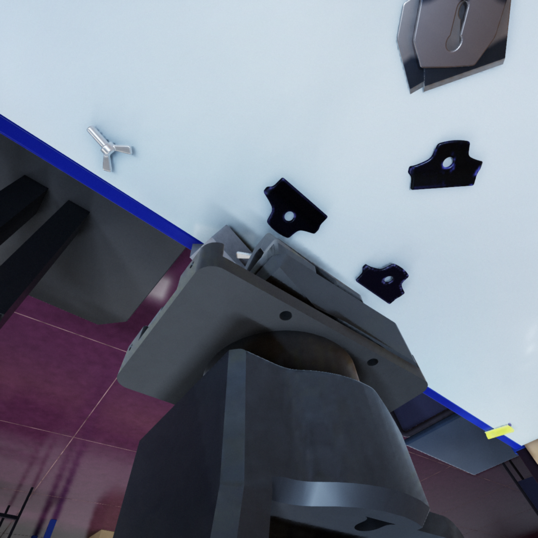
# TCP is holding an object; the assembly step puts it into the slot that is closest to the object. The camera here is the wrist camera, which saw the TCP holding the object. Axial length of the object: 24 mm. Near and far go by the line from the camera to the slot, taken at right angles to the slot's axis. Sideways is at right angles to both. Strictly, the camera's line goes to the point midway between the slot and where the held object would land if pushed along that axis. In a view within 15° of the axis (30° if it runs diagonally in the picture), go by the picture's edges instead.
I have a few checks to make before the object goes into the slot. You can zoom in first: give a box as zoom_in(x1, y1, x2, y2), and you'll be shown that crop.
zoom_in(190, 240, 290, 340)
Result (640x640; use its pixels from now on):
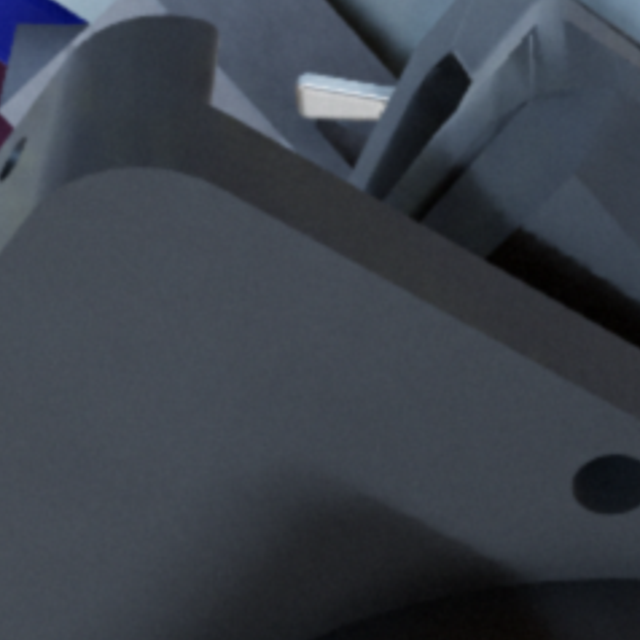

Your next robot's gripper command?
Swing the object's rear end 2.6 degrees toward the bottom of the picture and 4.7 degrees to the far side, pivoting on its leading end. Shift the object 4 mm toward the bottom of the picture and 5 mm to the far side. Then guide it straight in.
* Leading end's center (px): (376, 162)
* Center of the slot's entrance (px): (408, 189)
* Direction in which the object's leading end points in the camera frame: [-0.58, 0.45, 0.68]
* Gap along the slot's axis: 3 mm
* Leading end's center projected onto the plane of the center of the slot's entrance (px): (359, 174)
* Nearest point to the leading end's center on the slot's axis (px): (424, 177)
